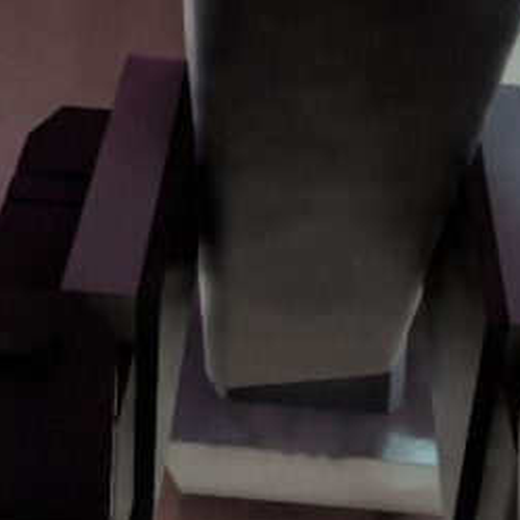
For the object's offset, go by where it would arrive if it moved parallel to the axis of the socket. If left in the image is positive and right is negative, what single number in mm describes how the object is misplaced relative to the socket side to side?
+2.5 mm

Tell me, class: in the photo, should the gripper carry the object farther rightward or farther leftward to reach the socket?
It should carry it farther rightward.

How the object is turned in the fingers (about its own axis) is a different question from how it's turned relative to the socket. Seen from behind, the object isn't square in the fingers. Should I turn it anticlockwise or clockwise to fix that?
clockwise

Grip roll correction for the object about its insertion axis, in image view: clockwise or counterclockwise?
clockwise

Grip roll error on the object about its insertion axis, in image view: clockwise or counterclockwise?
counterclockwise

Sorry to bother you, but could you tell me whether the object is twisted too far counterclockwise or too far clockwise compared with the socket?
Counterclockwise

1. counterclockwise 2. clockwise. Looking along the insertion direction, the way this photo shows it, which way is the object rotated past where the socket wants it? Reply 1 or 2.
1

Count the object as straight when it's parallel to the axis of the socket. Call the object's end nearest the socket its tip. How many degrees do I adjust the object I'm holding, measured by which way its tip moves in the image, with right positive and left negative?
2°

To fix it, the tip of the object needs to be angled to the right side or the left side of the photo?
It needs to be angled to the right side.

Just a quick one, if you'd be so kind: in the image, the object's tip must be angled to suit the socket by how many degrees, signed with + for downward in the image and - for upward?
-4°

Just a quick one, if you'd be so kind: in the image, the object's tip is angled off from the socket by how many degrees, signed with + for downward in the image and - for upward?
+4°

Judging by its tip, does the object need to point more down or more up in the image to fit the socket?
up
